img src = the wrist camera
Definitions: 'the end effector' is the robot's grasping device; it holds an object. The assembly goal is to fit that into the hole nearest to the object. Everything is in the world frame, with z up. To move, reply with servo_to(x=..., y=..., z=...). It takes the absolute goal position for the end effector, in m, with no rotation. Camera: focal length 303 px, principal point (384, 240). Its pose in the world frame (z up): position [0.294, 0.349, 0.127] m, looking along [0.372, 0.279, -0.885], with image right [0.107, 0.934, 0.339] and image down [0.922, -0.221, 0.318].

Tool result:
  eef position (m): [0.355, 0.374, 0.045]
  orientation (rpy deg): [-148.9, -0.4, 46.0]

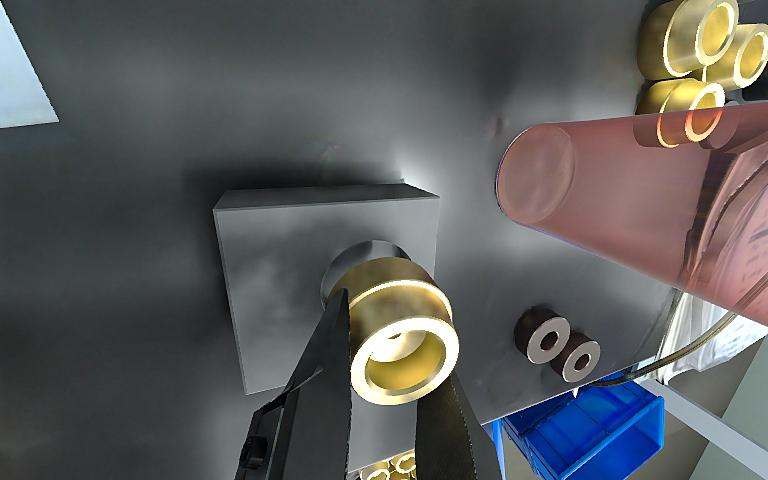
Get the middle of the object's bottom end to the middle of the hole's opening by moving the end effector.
servo_to(x=0.358, y=0.375, z=0.026)
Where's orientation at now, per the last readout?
[-148.9, -0.4, 46.0]
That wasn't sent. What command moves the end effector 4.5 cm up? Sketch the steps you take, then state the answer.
Now at [0.355, 0.374, 0.045]
Move by [0.000, 0.000, 0.045]
x: 0.355 + 0.000 = 0.355
y: 0.374 + 0.000 = 0.374
z: 0.045 + 0.045 = 0.090
Final answer: servo_to(x=0.355, y=0.374, z=0.090)
